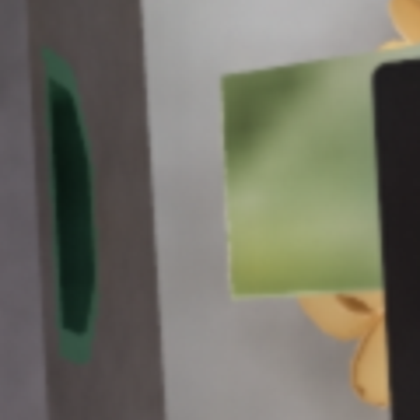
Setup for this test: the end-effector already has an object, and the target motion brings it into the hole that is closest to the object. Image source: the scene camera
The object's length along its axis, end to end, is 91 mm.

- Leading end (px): (222, 191)
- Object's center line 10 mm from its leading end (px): (355, 179)
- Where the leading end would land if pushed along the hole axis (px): (74, 213)
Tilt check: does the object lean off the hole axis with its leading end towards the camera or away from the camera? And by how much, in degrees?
10 degrees towards
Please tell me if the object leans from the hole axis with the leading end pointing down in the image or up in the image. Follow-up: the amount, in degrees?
3 degrees up
